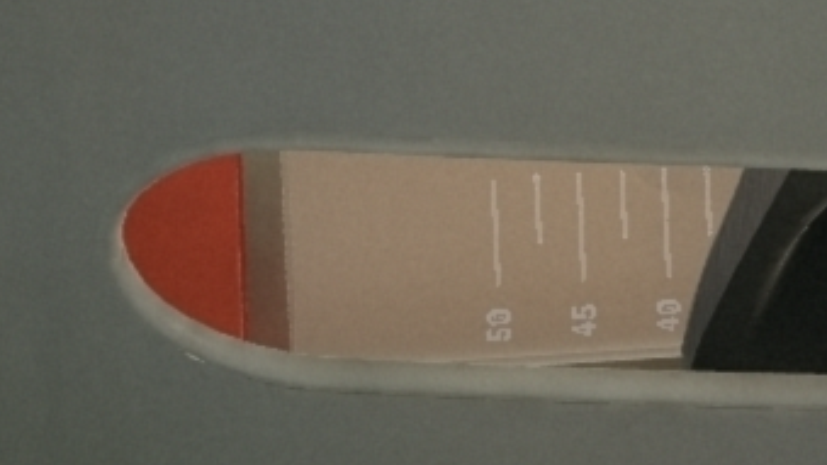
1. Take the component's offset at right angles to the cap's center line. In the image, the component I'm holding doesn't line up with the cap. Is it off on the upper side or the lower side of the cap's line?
lower

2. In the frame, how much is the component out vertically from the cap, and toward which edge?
1.0 mm, toward the bottom edge

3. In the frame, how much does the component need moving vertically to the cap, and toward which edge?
1.0 mm, toward the top edge
